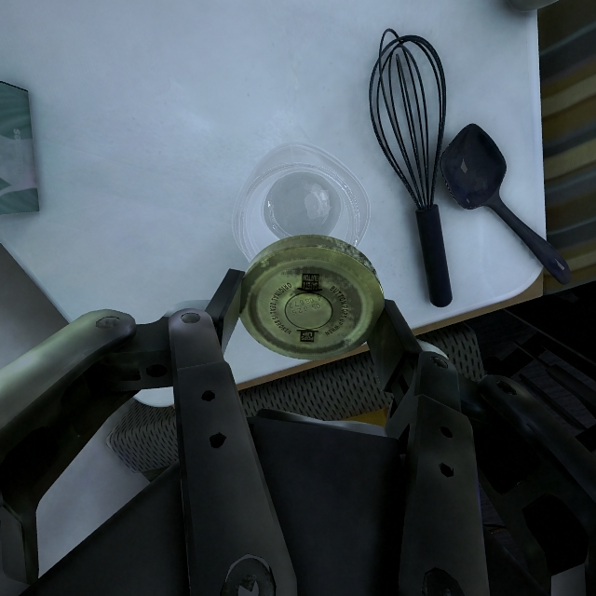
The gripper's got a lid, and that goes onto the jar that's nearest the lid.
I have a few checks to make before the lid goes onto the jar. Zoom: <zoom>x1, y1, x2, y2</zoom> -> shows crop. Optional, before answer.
<zoom>170, 30, 520, 380</zoom>
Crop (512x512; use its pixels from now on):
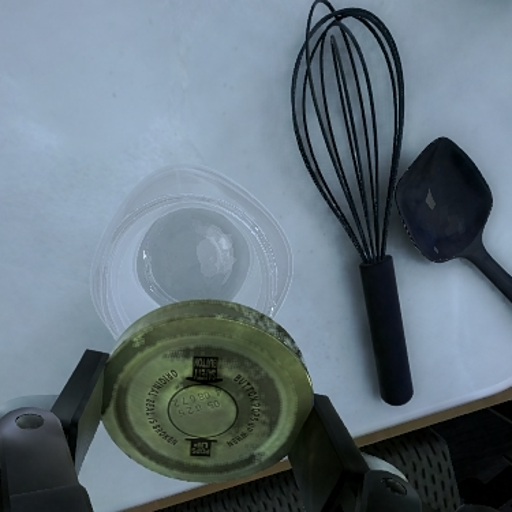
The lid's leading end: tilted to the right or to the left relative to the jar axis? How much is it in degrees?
right, 1.7°
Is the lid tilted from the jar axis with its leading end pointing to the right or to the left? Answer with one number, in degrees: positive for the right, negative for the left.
1.7
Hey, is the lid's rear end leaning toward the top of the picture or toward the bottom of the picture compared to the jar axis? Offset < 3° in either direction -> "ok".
down
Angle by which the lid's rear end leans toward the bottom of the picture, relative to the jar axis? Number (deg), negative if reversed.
13.7
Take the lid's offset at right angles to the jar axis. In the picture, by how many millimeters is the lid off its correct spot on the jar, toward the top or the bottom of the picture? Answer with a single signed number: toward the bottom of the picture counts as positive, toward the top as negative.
+29.5 mm
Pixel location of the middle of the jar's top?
(187,294)
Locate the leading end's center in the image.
(204,393)
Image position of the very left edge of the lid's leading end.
(105,390)
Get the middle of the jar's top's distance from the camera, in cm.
12.7 cm
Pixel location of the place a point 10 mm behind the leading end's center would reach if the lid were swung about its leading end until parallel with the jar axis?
(204,406)
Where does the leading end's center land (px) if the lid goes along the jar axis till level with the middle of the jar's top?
(203,377)
